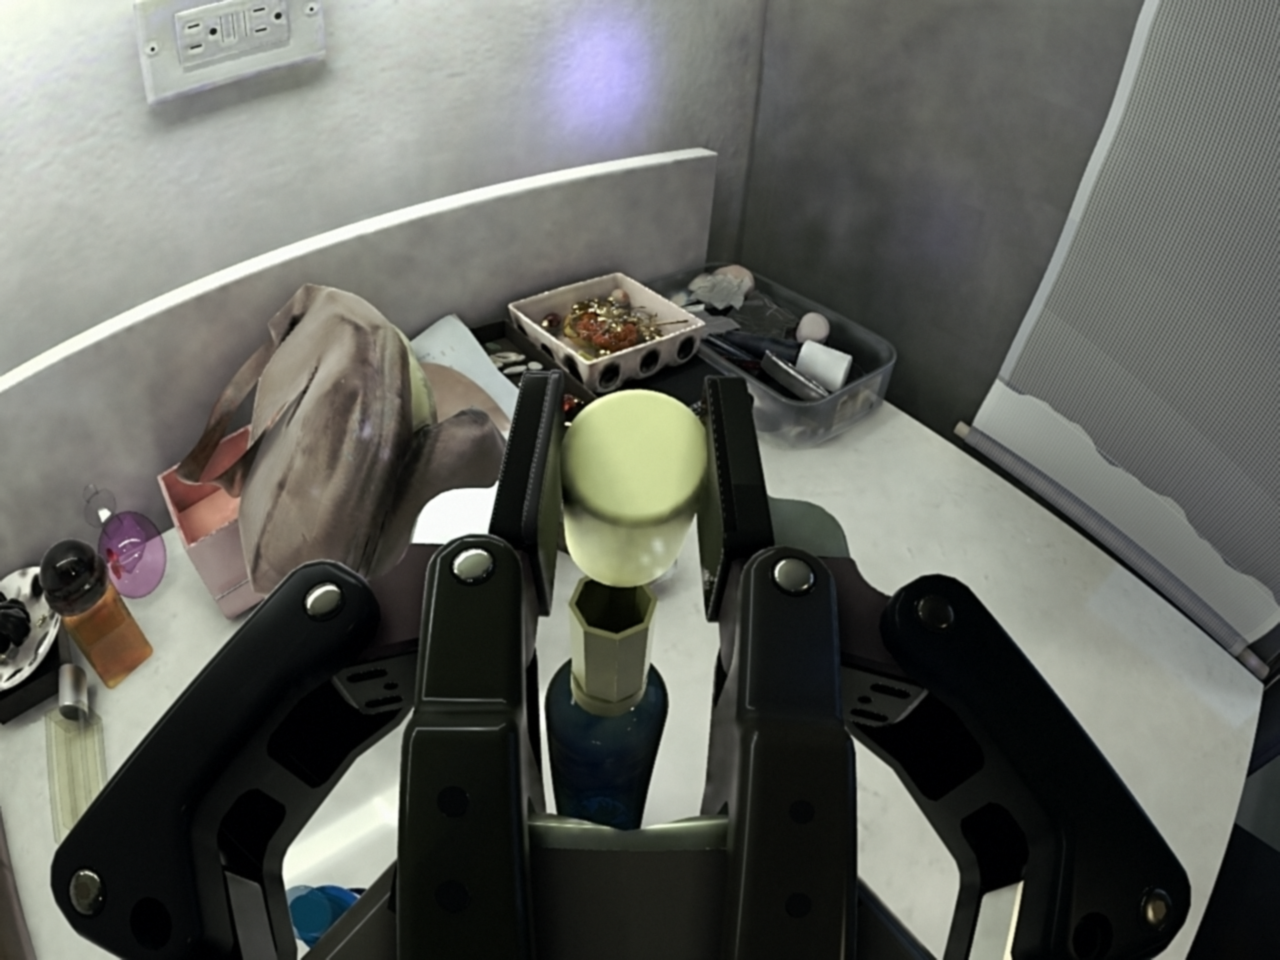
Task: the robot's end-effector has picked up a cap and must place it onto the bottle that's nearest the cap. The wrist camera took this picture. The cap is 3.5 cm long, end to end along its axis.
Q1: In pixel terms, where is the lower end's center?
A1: [625, 531]
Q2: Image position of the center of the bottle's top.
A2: [613, 602]
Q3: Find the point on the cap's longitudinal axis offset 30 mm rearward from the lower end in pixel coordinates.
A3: [630, 467]
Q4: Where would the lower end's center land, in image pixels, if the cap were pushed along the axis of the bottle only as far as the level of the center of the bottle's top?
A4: [622, 595]
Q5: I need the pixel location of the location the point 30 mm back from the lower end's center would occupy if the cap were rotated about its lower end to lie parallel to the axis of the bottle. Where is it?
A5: [631, 416]
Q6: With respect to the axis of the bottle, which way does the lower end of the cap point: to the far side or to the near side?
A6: far side
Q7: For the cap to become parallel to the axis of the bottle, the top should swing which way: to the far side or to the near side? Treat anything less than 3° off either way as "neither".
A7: far side
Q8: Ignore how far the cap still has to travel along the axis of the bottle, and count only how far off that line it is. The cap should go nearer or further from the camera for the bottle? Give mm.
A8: Nearer, 2.1 mm.
